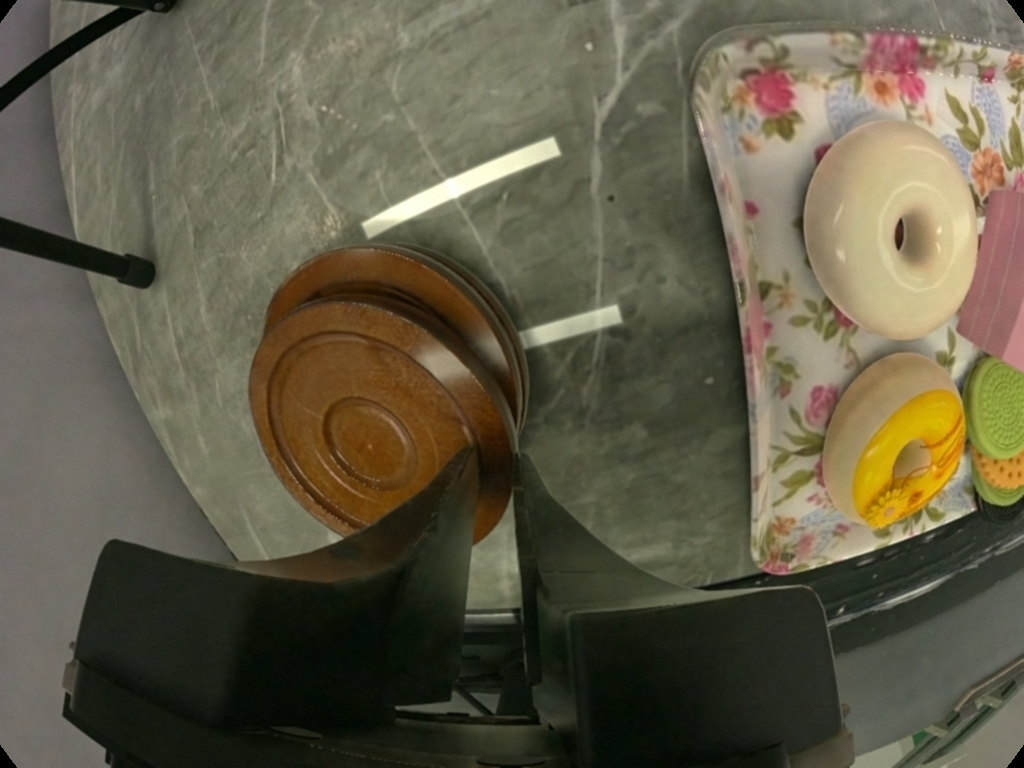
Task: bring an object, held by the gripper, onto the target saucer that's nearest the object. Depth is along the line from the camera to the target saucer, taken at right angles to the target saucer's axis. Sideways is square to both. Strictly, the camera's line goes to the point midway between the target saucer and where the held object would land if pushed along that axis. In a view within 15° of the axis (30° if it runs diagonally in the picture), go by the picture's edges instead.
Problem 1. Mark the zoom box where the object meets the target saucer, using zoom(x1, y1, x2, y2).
zoom(160, 70, 710, 620)
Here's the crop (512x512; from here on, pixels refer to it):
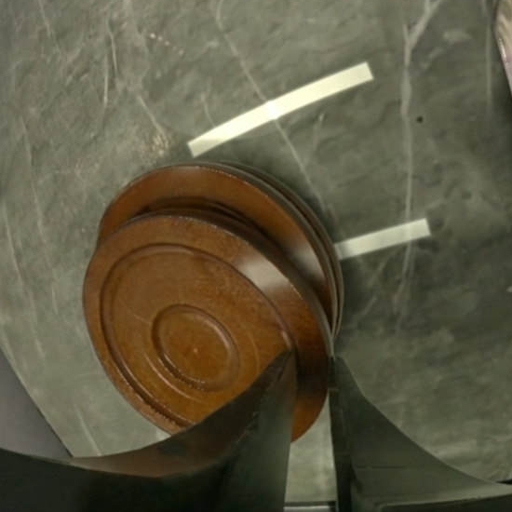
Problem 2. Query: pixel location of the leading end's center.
(201,339)
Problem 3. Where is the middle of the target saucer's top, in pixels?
(195,305)
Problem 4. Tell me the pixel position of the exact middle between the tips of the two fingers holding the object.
(311,345)
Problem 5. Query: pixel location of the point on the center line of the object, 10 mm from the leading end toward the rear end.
(190,352)
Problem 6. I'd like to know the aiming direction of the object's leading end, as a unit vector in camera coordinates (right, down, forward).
[0.20, -0.42, 0.89]
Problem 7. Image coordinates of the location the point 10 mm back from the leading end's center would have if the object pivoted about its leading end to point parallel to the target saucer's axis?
(190,352)
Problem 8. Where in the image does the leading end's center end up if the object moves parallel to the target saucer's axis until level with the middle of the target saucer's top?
(204,336)
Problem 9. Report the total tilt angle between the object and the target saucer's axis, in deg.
0°
